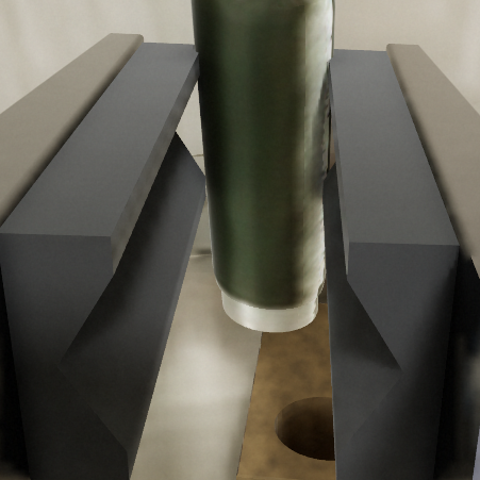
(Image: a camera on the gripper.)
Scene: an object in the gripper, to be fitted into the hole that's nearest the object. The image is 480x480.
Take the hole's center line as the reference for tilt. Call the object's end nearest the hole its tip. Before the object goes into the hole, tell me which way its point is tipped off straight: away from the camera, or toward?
Toward
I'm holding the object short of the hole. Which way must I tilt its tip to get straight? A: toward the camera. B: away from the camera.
B
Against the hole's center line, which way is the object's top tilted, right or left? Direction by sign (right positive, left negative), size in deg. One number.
0
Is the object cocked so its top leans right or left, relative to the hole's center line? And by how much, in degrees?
0°
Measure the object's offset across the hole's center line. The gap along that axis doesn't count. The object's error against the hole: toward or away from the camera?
Away
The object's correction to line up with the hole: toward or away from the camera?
Toward
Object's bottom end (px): (270, 305)
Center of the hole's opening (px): (325, 427)
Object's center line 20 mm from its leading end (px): (267, 207)
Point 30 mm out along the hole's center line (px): (329, 314)
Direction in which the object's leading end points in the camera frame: [-0.04, 0.64, 0.76]
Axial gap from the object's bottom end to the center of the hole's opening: 26 mm
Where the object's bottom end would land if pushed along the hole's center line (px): (273, 402)
